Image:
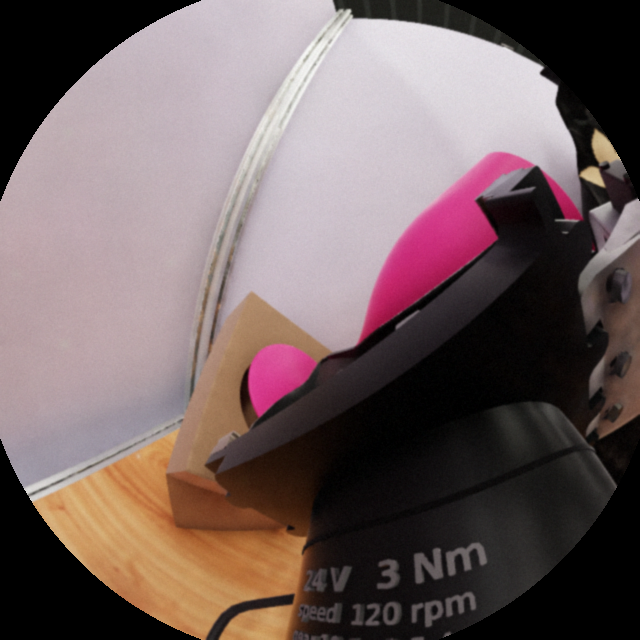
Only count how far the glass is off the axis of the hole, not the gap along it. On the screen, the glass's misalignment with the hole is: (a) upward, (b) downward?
(a) upward

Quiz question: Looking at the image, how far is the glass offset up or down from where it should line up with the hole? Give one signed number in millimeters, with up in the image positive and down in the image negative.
+5 mm

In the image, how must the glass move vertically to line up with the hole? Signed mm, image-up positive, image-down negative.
-5 mm
